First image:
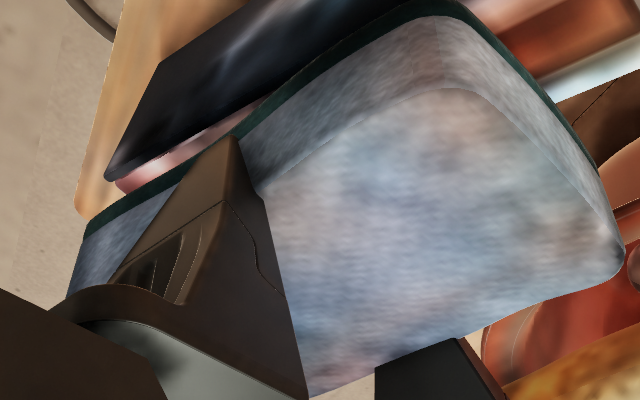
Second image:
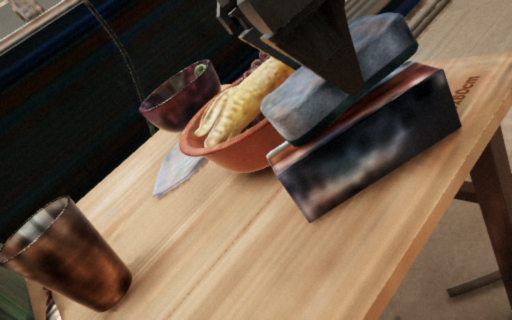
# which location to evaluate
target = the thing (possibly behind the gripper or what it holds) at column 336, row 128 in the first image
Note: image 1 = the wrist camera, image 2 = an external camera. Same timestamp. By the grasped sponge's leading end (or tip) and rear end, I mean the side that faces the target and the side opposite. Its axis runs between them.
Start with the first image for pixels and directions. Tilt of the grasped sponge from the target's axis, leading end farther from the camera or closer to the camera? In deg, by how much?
1° farther
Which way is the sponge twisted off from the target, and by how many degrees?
Counterclockwise, 2°
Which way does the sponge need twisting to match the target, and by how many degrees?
Clockwise, 2°
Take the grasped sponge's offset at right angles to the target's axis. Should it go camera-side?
Yes.
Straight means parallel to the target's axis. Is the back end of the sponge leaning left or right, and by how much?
Right, 9°
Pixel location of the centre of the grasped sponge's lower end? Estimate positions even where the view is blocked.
(327, 201)
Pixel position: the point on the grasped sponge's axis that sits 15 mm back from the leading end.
(327, 252)
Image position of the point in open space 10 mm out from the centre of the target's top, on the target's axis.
(330, 157)
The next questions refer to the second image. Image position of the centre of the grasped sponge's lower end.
(340, 92)
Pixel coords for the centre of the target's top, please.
(347, 115)
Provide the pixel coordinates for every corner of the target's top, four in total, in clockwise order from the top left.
(264, 154), (410, 59), (444, 68), (277, 177)
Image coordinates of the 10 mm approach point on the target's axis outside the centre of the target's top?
(341, 104)
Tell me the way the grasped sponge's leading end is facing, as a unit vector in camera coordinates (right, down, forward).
[0.63, 0.69, 0.37]
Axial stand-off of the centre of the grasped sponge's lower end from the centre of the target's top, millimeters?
15.5 mm
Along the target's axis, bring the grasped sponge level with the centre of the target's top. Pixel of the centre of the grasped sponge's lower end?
(348, 108)
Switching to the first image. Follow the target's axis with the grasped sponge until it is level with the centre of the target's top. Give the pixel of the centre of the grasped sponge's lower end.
(337, 155)
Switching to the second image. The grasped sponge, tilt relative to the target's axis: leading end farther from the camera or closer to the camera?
closer
